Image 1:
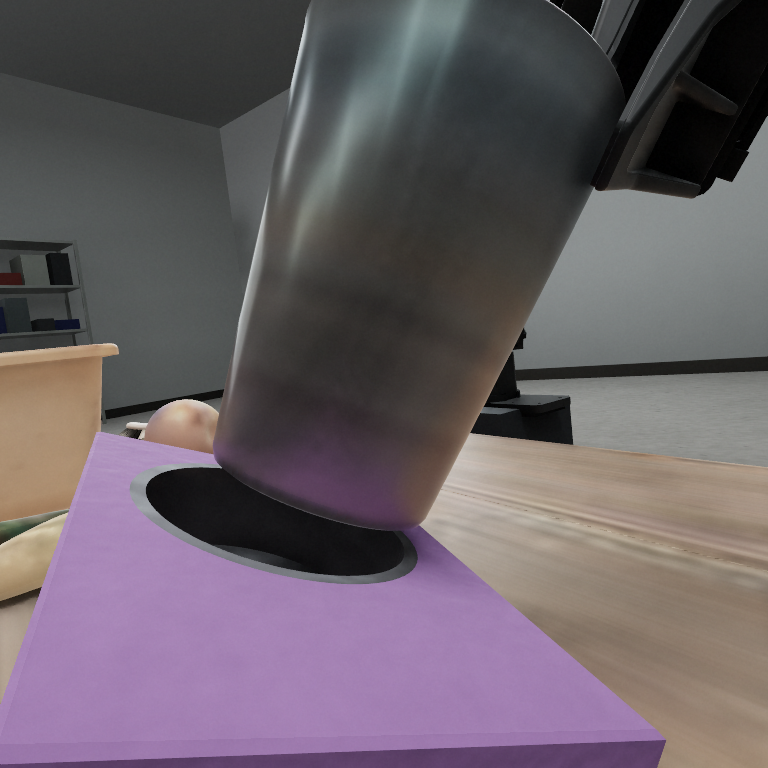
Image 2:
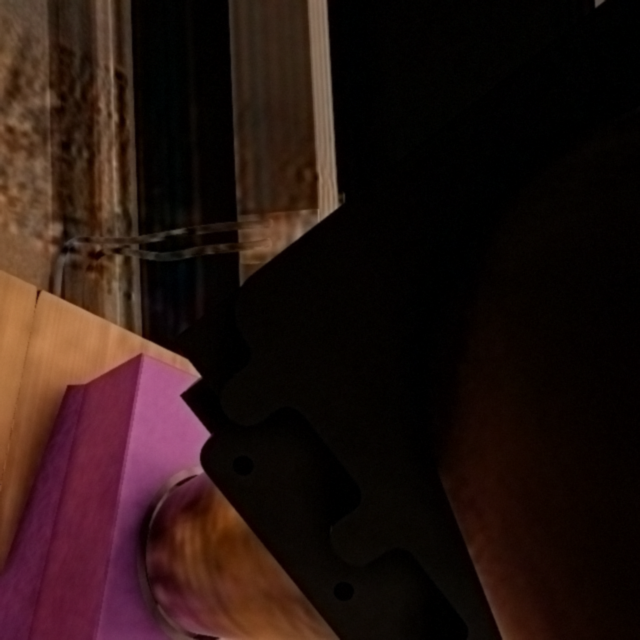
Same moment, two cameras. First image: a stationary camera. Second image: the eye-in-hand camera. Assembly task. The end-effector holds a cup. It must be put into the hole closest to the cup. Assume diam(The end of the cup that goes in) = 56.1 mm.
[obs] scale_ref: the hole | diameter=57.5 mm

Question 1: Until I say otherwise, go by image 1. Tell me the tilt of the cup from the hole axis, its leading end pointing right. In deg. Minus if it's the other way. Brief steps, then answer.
Leading end at [317, 488]
50 mm back along its center line: [390, 286]
If it were straight, that would be at [382, 282]
The difference has a component of 9.2 px right
At about 4.33 px/mm, that's 9.2 / 4.33 = 2.1 mm
Its back end leans asin(2.1 / 50) = 2° that way, so its leading end points left
So: -2
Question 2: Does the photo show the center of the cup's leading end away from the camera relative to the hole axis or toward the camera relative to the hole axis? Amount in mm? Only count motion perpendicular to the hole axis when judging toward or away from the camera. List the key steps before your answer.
Image 1: leading end at [317, 488], hole at [281, 512]
Image 2: leading end at [206, 553], hole at [211, 552]
Let g be the gap along the axis, d the offset away from image 1's camera, and s the offset to the right in image 1
s ≈ 6.2 mm
In image 1 it looks 7.4 mm out along the axis: 0.95 g + 0.3 d - 0.01 s = 7.4
In image 2 it looks -0.1 mm across the axis (down is positive): 0.8 d - 0.6 s = -0.1
Solving: g = 6.4 mm, d = 4.5 mm
So: 4.5 mm away
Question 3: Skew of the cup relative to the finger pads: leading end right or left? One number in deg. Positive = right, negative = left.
+6
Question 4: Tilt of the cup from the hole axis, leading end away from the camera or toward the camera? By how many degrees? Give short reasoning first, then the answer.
If it were straight, the cup would be seen about 76° from end-on
It's seen about 78° from end-on
Its back end leans 78 - 76 = 2° away from the camera, so its leading end points toward the camera
So: 2° toward
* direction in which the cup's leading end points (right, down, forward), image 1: [-0.34, 0.94, -0.01]
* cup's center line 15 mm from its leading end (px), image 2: [232, 547]
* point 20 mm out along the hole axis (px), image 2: [248, 544]
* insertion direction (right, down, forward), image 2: [-0.76, 0.36, 0.54]
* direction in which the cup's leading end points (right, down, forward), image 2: [-0.72, 0.37, 0.58]
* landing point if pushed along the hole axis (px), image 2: [194, 555]
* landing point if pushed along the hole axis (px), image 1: [309, 514]
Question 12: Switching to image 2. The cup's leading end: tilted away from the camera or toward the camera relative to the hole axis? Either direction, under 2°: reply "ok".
away
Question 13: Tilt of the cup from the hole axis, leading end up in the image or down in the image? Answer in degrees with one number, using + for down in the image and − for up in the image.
0
